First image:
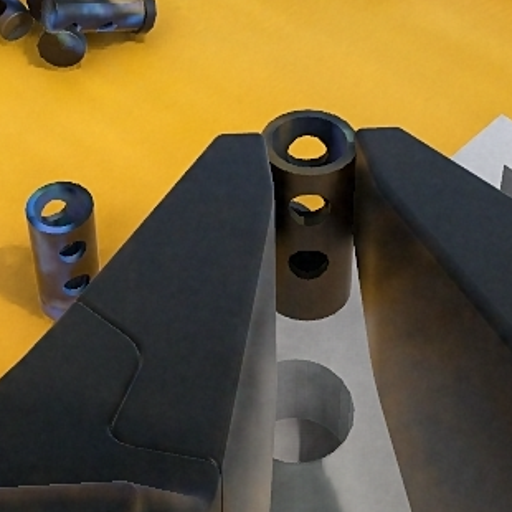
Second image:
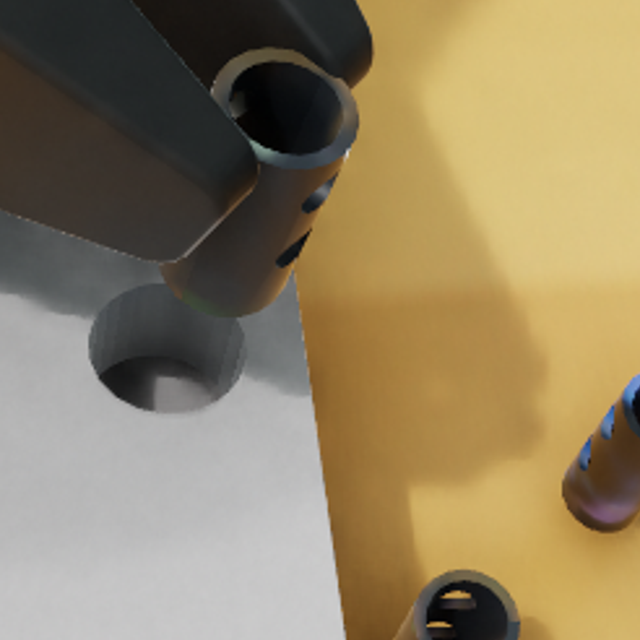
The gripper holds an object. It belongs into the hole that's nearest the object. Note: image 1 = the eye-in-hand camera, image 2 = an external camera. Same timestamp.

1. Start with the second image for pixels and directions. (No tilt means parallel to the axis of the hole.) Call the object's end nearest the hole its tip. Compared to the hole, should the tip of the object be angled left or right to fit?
Right.
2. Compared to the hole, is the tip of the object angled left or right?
Left.
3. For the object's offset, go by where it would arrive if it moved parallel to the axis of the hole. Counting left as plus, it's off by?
-2.3 mm
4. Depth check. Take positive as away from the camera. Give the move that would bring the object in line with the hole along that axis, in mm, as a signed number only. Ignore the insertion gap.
+2.2
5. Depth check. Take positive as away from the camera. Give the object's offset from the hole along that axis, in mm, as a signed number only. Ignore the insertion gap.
-2.2
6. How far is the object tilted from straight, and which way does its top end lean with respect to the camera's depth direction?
3 degrees, top end toward the camera
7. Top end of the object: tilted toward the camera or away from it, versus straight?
Toward
